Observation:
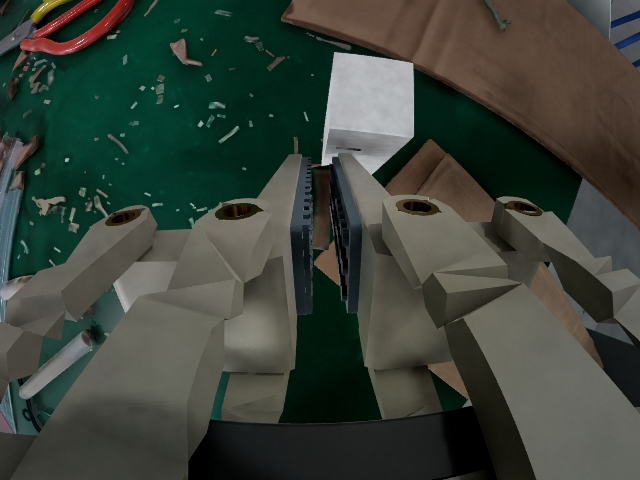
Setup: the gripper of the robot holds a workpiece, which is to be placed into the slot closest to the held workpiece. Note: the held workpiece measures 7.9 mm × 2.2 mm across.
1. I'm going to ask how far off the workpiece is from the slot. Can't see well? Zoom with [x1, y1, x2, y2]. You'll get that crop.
[270, 120, 400, 250]
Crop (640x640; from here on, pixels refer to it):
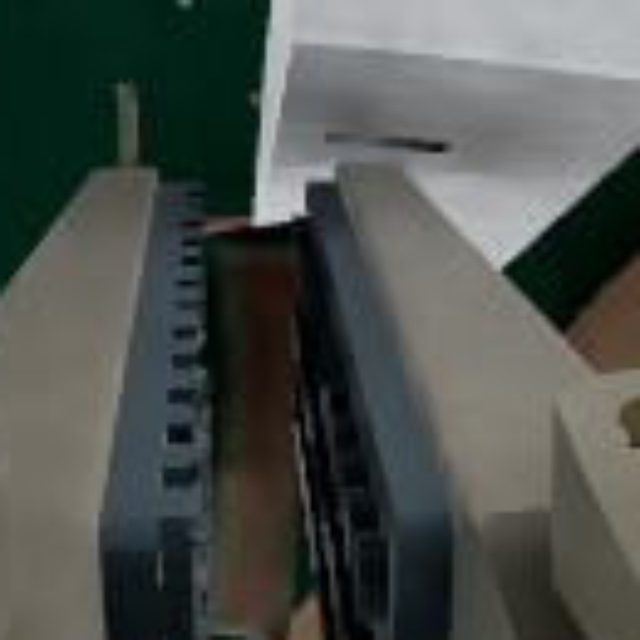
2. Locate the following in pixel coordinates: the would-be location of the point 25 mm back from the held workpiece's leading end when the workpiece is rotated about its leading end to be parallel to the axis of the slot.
[242, 571]
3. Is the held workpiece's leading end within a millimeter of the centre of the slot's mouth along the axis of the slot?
No
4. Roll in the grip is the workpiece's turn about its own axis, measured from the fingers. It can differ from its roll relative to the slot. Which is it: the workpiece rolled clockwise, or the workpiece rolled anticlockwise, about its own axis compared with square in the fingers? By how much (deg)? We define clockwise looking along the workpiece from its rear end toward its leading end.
Anticlockwise, 15 degrees
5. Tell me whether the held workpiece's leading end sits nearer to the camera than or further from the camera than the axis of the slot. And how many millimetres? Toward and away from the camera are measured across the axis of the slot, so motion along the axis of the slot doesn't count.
Further, 2 mm
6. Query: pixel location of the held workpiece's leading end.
[268, 218]
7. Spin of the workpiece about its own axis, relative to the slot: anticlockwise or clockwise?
Anticlockwise
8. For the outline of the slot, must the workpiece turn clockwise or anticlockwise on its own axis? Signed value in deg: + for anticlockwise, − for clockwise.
-16
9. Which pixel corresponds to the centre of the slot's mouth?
[387, 142]
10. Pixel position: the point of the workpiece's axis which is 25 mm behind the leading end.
[241, 571]
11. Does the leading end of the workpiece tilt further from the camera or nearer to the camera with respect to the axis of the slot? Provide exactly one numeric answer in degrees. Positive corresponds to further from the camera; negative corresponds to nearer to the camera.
0
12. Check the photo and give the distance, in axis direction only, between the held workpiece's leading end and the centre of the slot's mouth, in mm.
6 mm
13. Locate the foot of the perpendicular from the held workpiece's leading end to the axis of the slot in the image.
[382, 219]
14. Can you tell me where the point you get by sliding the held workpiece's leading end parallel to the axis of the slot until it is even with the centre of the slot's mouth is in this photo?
[274, 142]
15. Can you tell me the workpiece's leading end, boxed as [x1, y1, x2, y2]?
[210, 213, 326, 222]
